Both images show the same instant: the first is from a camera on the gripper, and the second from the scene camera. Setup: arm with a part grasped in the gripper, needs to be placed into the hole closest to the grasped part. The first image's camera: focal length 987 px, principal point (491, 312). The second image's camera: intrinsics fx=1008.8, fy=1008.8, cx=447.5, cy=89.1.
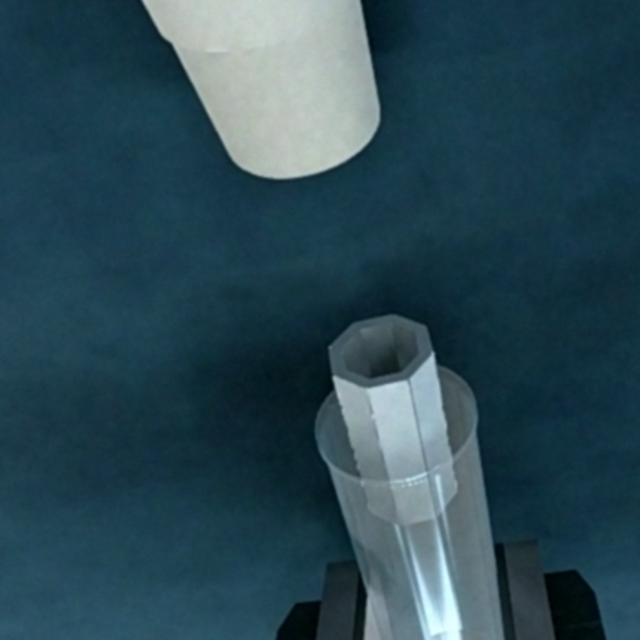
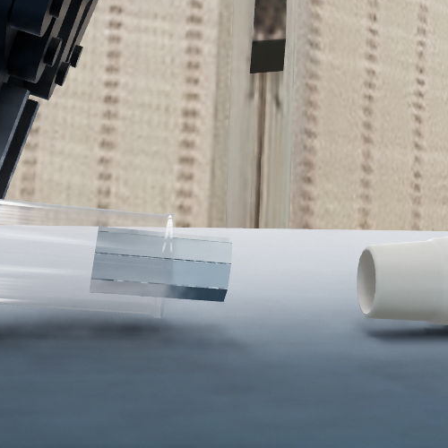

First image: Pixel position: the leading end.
(380, 349)
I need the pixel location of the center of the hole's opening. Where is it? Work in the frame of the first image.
(305, 132)
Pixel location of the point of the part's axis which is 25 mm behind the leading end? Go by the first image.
(411, 490)
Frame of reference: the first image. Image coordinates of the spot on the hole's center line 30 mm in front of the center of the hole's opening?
(377, 344)
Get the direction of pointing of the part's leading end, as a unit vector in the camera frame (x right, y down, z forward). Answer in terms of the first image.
[-0.09, -0.75, -0.65]
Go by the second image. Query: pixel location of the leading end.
(226, 269)
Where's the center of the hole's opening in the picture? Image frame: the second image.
(366, 281)
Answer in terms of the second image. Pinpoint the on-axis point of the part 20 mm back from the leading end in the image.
(118, 261)
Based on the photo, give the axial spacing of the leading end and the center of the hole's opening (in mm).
28.3
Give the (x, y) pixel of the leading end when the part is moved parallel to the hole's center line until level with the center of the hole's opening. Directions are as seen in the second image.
(367, 268)
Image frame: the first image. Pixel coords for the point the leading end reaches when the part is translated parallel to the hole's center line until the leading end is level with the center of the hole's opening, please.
(312, 147)
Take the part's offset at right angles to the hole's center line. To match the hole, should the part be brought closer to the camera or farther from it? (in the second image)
Farther
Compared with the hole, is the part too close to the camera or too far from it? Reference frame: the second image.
Too close
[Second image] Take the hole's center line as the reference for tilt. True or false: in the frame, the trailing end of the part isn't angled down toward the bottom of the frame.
True
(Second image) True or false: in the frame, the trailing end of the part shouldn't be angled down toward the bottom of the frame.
False
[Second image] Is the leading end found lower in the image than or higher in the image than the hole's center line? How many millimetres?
2.5 mm higher
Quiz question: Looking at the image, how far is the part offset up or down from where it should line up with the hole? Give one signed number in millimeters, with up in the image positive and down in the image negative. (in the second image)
+2.5 mm
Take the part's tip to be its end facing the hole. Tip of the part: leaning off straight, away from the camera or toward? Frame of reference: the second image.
Toward
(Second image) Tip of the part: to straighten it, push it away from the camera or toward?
Away
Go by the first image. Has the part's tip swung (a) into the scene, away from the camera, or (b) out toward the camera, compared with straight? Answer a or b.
a
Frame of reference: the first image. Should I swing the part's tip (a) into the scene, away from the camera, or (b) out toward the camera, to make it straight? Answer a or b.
b
